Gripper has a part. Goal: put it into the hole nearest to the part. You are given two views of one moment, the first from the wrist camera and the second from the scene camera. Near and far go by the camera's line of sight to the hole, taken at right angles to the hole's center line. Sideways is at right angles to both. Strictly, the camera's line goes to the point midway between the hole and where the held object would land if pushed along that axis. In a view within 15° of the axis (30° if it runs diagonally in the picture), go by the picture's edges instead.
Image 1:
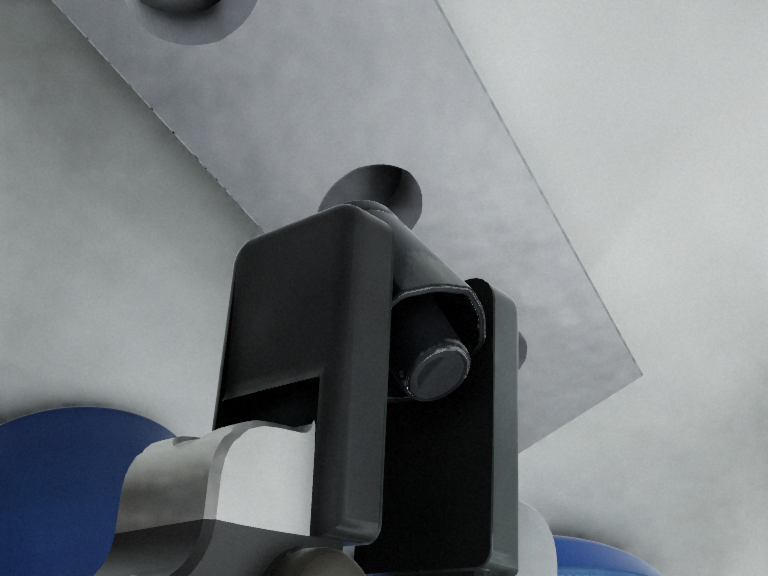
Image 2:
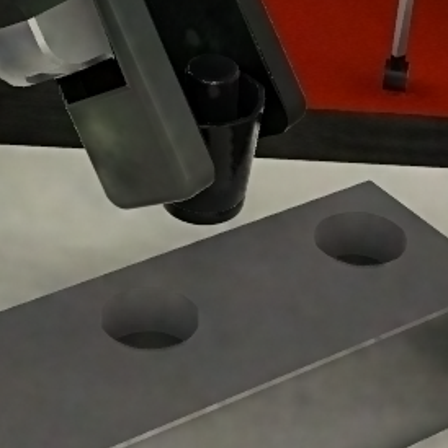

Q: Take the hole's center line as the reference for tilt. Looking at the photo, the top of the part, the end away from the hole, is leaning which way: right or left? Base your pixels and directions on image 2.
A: right

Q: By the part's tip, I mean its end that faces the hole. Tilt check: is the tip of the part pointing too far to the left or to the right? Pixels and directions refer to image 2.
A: left

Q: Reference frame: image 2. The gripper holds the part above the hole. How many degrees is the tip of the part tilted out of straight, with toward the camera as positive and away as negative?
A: -5°

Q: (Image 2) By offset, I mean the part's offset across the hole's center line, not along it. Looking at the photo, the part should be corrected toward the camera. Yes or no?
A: Yes

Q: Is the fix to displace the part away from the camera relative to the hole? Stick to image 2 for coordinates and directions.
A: No

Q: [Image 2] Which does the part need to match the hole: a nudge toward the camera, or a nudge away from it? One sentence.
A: It needs a nudge toward the camera.

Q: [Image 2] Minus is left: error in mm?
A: 9 mm

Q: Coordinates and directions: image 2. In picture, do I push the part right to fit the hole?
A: No
